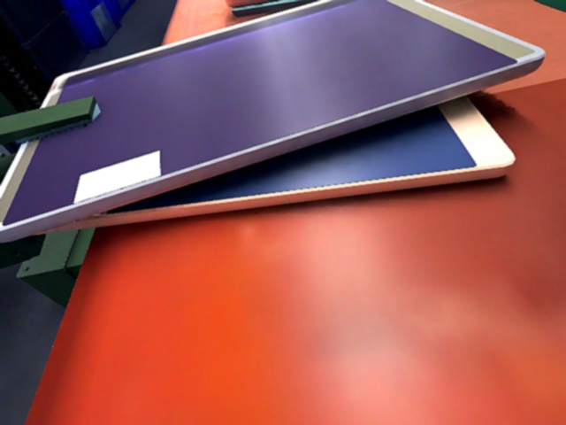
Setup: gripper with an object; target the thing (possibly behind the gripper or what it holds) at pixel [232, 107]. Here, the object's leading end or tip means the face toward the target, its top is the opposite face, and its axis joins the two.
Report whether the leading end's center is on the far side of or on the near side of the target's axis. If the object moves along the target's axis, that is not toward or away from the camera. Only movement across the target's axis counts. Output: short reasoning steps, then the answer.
Leading end at (249, 83), target at (232, 107)
Gap along the axis ≈ 9.5 mm
Pushed straight on, it lands at (252, 96)
Its miss has a component of 5.8 px to the far side
Scale that way ≈ 0.68 px/mm
Offset = 5.8 / 0.68 = 8.5 mm
So: far side
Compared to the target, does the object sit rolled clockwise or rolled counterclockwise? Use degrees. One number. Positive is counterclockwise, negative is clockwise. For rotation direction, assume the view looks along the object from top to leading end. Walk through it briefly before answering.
Across its leading end, its midline runs from (43, 145) to (436, 26)
Matched to the target, that would run from (62, 116) to (465, 45)
So it's rolled about 15° counterclockwise
So: 15
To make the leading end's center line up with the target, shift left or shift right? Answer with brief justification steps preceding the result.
Leading end at (249, 83), target at (232, 107)
Gap along the axis ≈ 9.5 mm
Pushed straight on, it lands at (252, 96)
Its miss has a component of 22.8 px right
Scale that way ≈ 1.4 px/mm
Offset = 22.8 / 1.4 = 16.3 mm
So: left
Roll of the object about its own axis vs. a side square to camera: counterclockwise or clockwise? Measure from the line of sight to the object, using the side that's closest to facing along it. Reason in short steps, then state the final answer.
Across its leading end, its midline runs from (43, 145) to (436, 26)
Square to the camera, that would run from (49, 133) to (448, 33)
So it's rolled about 6° counterclockwise
So: counterclockwise
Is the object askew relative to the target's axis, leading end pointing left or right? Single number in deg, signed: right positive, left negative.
0
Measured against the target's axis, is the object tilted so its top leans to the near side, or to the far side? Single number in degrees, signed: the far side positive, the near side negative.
0
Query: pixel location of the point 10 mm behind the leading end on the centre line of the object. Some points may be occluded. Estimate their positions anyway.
(245, 69)
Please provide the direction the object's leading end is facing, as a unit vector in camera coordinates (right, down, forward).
[0.16, 0.66, 0.74]
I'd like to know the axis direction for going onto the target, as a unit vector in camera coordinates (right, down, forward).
[0.16, 0.66, 0.74]
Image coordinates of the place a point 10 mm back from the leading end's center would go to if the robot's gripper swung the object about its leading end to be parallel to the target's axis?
(246, 69)
